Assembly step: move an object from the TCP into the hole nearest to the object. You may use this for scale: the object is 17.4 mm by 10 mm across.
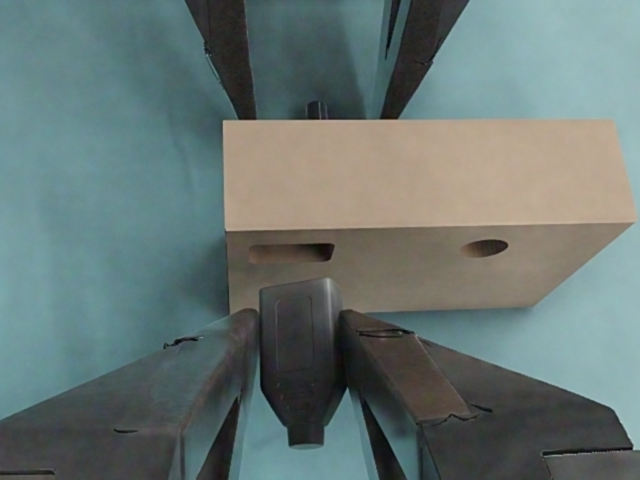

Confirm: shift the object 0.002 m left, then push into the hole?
No. Tilt the object's back end 3° away from the camera, pivoting on its leading end. Turn it 25° clockwise, as seen from its back end. Then make that move, and guide it straight in.
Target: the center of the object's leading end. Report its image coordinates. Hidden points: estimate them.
(300, 287)
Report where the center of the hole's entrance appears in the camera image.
(291, 253)
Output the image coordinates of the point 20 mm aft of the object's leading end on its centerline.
(303, 374)
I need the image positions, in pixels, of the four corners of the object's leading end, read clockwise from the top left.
(256, 286), (330, 273), (343, 288), (273, 300)
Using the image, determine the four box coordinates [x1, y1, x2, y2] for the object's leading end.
[256, 273, 343, 300]
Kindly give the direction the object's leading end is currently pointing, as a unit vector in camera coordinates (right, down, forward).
[-0.05, -0.91, 0.42]
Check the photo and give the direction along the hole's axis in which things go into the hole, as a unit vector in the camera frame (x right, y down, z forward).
[-0.06, -0.92, 0.38]
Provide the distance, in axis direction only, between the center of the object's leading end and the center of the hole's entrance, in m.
0.008
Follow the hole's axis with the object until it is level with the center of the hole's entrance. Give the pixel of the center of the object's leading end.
(298, 254)
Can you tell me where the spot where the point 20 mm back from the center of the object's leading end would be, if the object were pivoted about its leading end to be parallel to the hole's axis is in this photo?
(305, 375)
